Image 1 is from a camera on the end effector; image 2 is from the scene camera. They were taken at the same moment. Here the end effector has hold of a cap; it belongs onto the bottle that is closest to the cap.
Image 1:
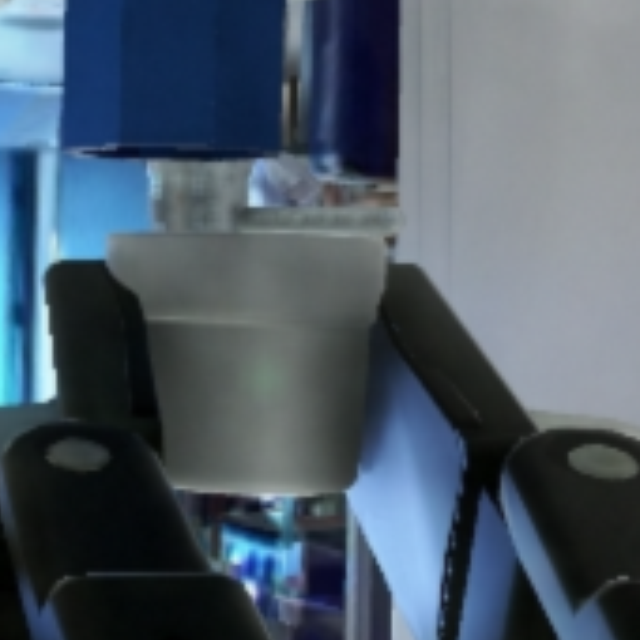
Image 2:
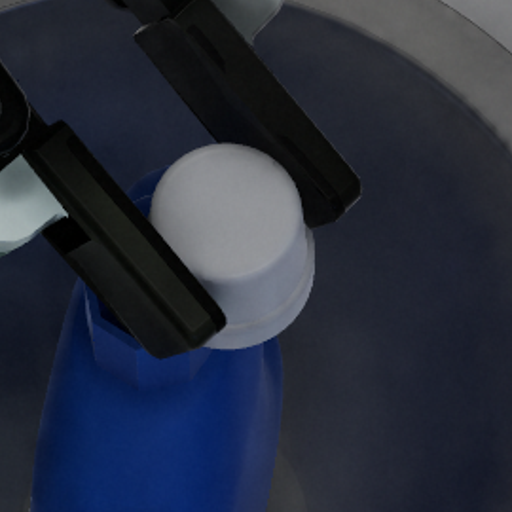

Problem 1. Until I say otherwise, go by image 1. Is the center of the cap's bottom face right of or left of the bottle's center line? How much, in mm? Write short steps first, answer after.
Leading end at (243, 235), bottle at (171, 155)
Gap along the axis ≈ 6.8 mm
Pushed straight on, it lands at (245, 162)
Its miss has a component of 73.5 px right
Scale that way ≈ 11.21 px/mm
Offset = 73.5 / 11.21 = 6.6 mm
=> right, 6.6 mm
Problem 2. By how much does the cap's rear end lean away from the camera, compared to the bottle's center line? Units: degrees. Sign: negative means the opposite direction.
0
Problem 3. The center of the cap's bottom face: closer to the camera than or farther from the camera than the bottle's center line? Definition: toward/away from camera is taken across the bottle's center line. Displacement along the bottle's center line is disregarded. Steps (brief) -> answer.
Image 1: leading end at (243, 235), bottle at (171, 155)
Image 2: leading end at (226, 268), bottle at (150, 286)
Let g be the gap along the axis, d the offset away from image 1's camera, and s the offset to the right in image 1
s ≈ 6.6 mm
In image 1 it looks 7.5 mm out along the axis: 1.0 g + 0.08 d = 7.5
In image 2 it looks 11.2 mm across the axis (right is positive): 0.78 d + 0.63 s = 11.2
Solving: g = 6.8 mm, d = 9.0 mm
=> farther
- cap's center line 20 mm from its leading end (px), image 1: (238, 450)
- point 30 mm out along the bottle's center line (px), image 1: (165, 492)
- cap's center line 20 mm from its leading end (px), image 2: (226, 218)
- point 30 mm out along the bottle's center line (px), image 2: (146, 208)
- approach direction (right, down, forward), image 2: [0.04, 0.37, 0.93]
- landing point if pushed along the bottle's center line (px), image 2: (227, 285)
